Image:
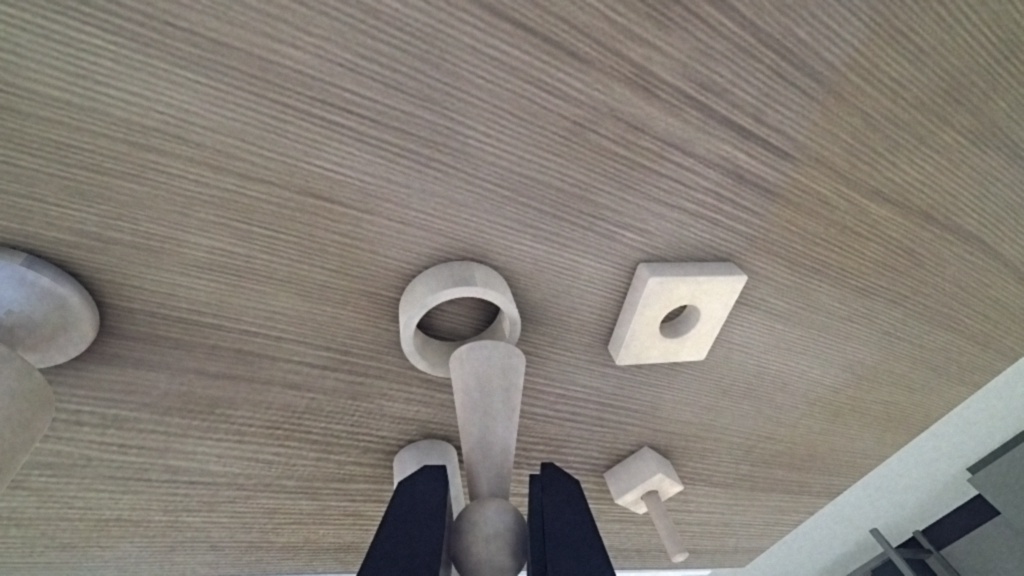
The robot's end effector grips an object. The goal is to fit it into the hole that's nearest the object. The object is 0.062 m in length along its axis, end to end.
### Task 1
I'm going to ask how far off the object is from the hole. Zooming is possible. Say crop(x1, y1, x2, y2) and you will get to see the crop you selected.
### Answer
crop(300, 116, 760, 576)
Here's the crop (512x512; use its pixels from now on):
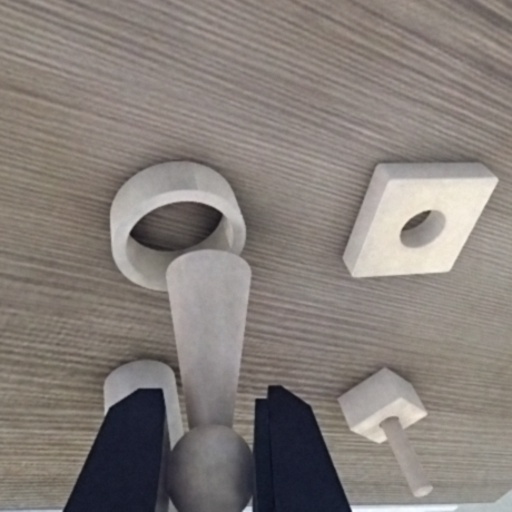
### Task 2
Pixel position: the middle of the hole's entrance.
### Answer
(181,245)
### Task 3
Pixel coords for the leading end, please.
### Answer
(208,273)
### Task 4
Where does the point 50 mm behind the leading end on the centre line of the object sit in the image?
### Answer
(211,462)
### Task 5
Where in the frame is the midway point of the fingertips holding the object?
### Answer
(211,414)
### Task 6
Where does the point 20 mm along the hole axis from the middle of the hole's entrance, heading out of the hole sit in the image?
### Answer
(191,293)
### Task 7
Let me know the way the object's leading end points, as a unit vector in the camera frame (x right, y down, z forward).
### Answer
[-0.04, -0.73, 0.68]
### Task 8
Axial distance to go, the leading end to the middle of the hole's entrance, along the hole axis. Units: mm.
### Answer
14 mm
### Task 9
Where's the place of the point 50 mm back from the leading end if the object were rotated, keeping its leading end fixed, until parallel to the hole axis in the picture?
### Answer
(252,440)
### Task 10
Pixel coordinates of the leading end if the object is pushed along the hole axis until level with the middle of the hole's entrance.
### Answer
(200,241)
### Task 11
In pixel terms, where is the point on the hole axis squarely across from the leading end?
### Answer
(188,277)
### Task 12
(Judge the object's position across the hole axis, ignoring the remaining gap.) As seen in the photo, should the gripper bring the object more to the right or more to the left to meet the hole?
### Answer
It should bring it more to the left.
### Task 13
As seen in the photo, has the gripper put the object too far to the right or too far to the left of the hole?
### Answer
It has put it too far to the right.
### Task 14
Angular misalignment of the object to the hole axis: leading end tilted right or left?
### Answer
right
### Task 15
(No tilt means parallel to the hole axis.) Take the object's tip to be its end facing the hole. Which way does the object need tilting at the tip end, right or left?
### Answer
Left
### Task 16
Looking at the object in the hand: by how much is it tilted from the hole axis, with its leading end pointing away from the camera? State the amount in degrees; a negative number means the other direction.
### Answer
-9.2
